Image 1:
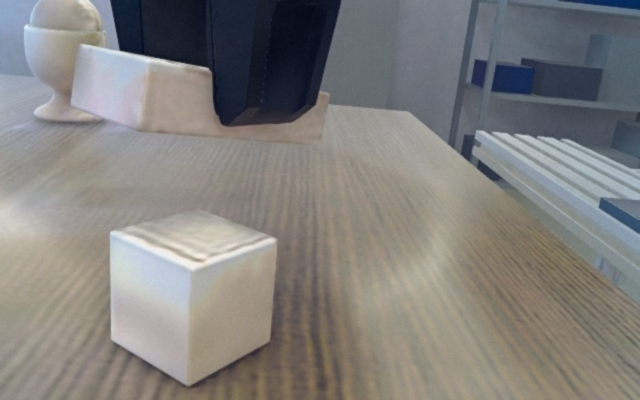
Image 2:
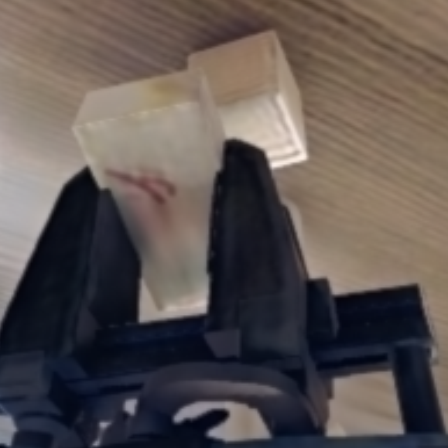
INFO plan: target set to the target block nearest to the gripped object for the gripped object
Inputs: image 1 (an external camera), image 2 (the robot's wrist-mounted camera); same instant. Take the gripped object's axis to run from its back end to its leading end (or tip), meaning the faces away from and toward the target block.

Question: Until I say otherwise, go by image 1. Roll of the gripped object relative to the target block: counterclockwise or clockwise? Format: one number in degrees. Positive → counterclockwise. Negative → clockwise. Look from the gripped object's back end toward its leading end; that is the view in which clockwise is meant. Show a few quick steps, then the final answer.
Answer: Across its leading end, its midline runs from (101, 119) to (284, 135)
Matched to the target block, that would run from (108, 121) to (278, 133)
So it's rolled about 5° clockwise
Final answer: -5

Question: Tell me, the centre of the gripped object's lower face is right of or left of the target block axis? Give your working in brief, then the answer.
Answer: Leading end at (206, 128), target block at (196, 234)
Gap along the axis ≈ 21.9 mm
Pushed straight on, it lands at (202, 209)
Its miss has a component of 5.6 px right
Scale that way ≈ 4.01 px/mm
Offset = 5.6 / 4.01 = 1.4 mm
Final answer: right

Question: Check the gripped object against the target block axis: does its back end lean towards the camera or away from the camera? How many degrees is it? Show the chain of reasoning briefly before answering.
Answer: If it were straight, the gripped object would be seen about 79° from end-on
It's seen about 84° from end-on
Its back end leans 84 - 79 = 5° away from the camera, so its leading end points towards the camera
Final answer: away, 5°

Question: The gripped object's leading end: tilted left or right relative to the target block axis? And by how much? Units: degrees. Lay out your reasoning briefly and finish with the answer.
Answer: Leading end at (206, 128)
10 mm back along its center line: (212, 90)
If it were straight, that would be at (208, 89)
The difference has a component of 4.7 px right
At about 4.01 px/mm, that's 4.7 / 4.01 = 1.2 mm
Its back end leans asin(1.2 / 10) = 7° that way, so its leading end points left
Final answer: left, 7°

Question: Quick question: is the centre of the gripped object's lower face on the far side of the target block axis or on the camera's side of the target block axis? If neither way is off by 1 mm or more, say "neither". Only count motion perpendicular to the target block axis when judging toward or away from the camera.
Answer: far side

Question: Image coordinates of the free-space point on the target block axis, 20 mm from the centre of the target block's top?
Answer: (199, 152)

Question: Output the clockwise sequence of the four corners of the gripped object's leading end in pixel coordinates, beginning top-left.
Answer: (68, 107), (251, 126), (321, 146), (138, 132)

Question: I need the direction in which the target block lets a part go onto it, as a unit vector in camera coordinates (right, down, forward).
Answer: [-0.10, 0.95, 0.30]

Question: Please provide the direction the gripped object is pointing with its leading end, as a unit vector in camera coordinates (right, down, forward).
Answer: [-0.20, 0.96, 0.19]

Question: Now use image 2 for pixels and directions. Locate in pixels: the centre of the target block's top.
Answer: (246, 139)

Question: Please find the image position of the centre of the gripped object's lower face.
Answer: (182, 176)

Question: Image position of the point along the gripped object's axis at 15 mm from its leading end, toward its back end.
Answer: (175, 218)

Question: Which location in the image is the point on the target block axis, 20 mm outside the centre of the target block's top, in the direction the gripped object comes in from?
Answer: (247, 194)

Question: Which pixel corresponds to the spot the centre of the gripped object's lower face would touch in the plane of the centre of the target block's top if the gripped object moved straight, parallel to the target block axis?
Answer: (187, 116)

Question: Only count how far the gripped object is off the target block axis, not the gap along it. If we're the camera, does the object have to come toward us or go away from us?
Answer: away from us

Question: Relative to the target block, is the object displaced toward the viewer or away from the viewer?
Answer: Toward the viewer
